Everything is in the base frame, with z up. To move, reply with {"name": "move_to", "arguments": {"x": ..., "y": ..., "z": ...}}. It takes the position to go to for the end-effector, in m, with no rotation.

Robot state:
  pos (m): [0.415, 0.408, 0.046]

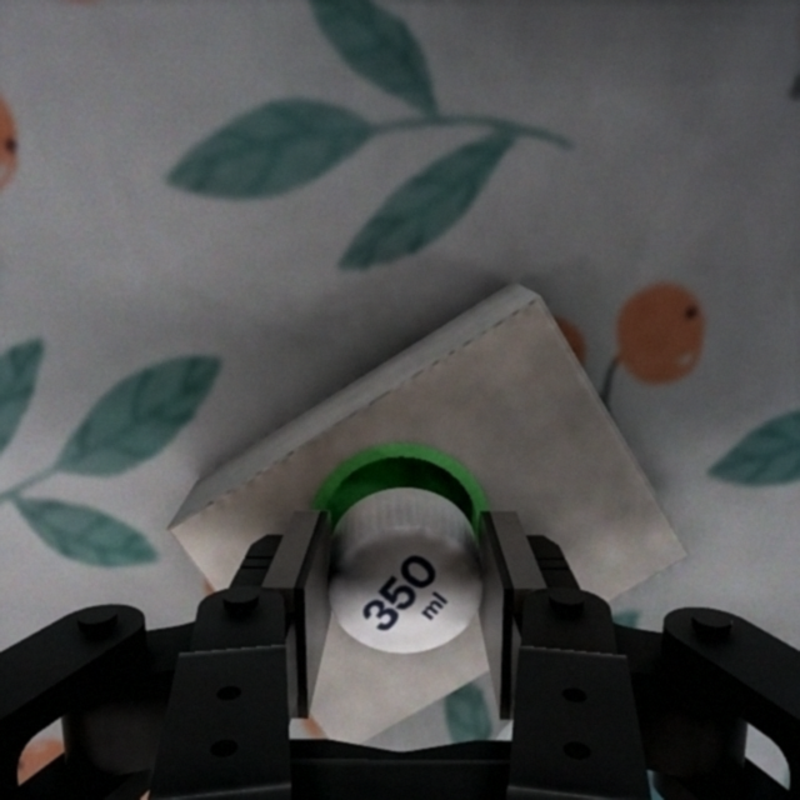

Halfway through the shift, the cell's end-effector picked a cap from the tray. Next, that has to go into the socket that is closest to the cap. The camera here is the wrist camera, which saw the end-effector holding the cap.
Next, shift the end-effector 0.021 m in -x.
{"name": "move_to", "arguments": {"x": 0.394, "y": 0.408, "z": 0.046}}
